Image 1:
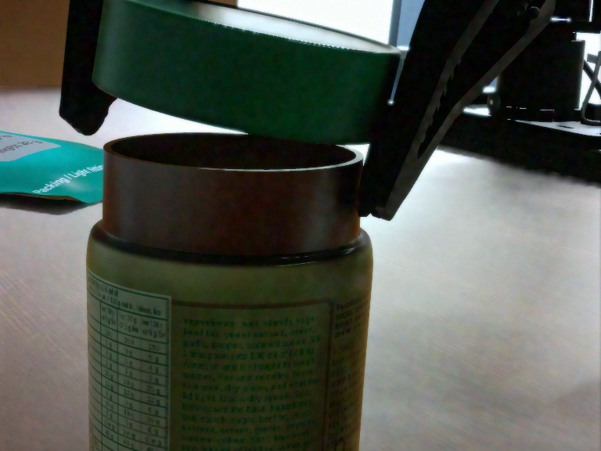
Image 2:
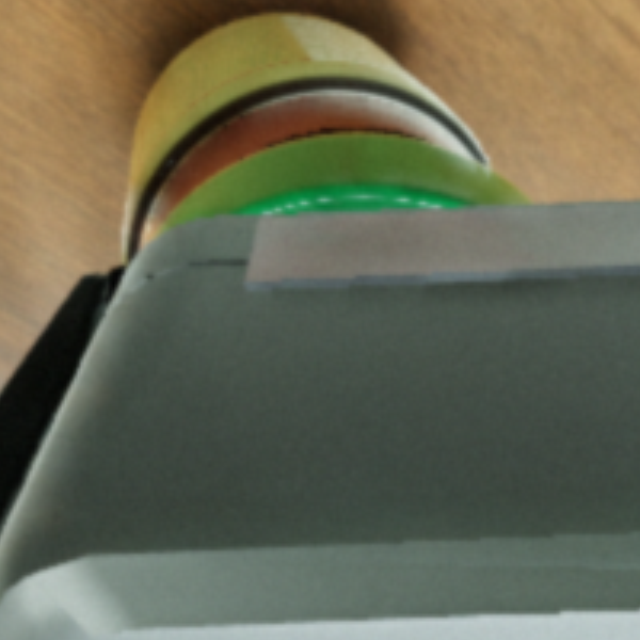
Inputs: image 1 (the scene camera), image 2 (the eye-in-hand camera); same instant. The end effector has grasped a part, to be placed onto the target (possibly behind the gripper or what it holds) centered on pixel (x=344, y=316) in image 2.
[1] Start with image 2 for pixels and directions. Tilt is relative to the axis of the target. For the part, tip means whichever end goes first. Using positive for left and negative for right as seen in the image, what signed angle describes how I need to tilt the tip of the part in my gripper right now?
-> 9.3°
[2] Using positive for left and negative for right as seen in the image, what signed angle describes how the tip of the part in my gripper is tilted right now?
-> -9.3°
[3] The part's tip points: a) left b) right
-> b
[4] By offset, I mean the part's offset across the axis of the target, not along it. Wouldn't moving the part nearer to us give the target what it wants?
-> Yes
